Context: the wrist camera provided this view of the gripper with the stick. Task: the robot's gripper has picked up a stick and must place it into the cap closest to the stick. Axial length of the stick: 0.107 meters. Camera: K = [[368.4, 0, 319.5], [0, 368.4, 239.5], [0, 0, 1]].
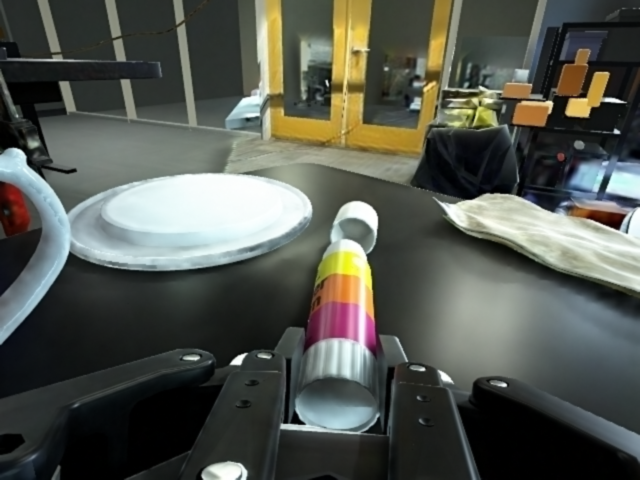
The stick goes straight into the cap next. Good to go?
Not yet. Swing the stick's tail end 6° left, pivoting on its leading end. Move the stick 1.4 mm right and 1.9 mm closer to the camera. Then slide it straight in.
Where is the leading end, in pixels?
(344, 256)
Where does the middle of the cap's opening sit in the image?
(352, 237)
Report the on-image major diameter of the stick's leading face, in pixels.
40
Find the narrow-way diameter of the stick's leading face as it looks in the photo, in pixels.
35
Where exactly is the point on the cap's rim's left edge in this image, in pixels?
(331, 231)
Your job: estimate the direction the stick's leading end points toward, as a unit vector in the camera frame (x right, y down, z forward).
[0.09, -0.44, 0.89]
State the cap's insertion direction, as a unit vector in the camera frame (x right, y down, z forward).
[0.19, -0.43, 0.88]
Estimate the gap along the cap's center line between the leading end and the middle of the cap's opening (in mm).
24.0
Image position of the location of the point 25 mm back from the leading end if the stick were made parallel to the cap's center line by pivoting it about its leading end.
(338, 278)
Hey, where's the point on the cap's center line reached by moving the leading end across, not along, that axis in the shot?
(347, 254)
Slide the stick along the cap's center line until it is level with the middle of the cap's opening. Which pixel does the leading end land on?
(349, 239)
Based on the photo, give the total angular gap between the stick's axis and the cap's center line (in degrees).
6
